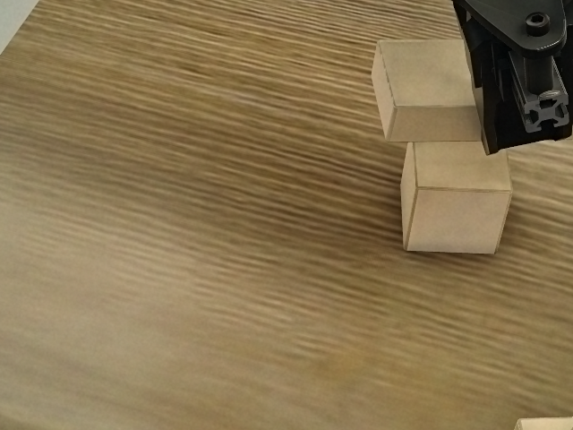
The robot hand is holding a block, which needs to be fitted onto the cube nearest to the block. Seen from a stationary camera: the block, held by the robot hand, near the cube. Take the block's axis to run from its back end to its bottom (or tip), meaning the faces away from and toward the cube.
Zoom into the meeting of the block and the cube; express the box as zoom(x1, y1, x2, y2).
zoom(303, 50, 573, 320)
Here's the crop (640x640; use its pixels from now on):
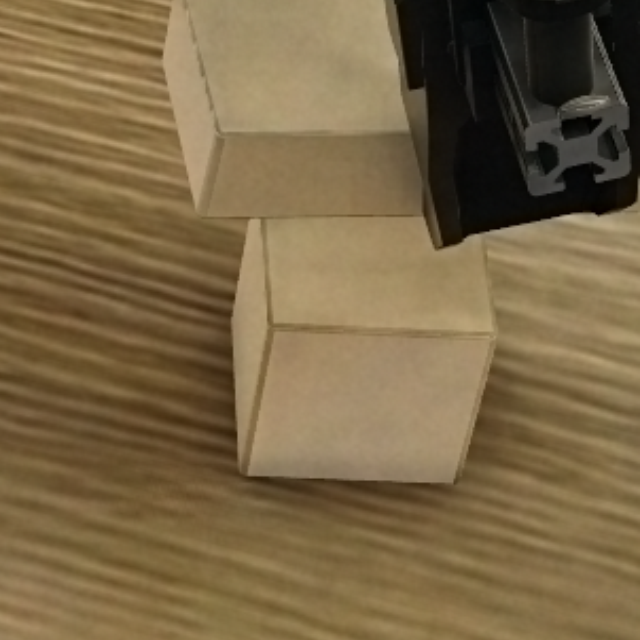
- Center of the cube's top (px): (375, 250)
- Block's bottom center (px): (417, 135)
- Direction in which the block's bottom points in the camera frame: [-0.09, 0.66, 0.75]
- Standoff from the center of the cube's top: 27 mm
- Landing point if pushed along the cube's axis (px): (384, 282)

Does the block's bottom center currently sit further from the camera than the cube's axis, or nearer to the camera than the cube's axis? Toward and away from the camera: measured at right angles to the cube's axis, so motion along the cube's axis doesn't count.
Nearer

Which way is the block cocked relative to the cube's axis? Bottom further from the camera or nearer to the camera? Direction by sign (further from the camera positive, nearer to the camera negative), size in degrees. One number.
-1

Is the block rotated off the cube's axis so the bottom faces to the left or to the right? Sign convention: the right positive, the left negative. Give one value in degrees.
-3

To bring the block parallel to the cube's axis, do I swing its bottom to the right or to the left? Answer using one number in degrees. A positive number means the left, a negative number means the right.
-3

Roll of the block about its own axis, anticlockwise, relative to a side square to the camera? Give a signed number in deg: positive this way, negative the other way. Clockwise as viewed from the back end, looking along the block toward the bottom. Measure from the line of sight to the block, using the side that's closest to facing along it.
23

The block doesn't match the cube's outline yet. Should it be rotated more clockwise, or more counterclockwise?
It should be rotated more clockwise.

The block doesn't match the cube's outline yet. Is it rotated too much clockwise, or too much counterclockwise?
It's rotated too much counterclockwise.
